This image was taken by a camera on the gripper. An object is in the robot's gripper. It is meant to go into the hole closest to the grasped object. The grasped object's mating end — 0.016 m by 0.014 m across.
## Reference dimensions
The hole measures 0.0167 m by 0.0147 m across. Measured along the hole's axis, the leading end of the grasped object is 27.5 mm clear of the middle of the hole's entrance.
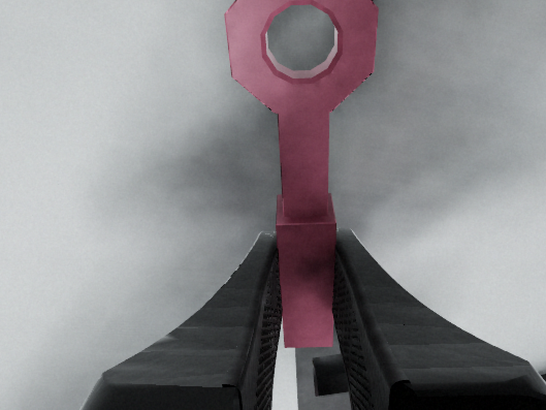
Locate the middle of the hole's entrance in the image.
(335, 373)

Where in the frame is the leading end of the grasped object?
(307, 329)

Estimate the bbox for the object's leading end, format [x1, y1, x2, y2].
[284, 311, 332, 348]

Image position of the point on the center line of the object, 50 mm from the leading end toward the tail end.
(305, 213)

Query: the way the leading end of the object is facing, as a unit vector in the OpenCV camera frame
[0.04, 0.87, 0.50]

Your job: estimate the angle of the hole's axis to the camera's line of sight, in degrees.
30.3°

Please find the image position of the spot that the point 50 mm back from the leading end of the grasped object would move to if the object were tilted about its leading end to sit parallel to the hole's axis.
(278, 216)

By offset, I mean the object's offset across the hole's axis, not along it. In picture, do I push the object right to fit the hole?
Yes

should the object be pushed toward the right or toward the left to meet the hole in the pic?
toward the right

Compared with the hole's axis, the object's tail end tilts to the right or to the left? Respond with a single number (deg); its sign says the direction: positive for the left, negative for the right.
-8.5

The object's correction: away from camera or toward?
Toward the camera.
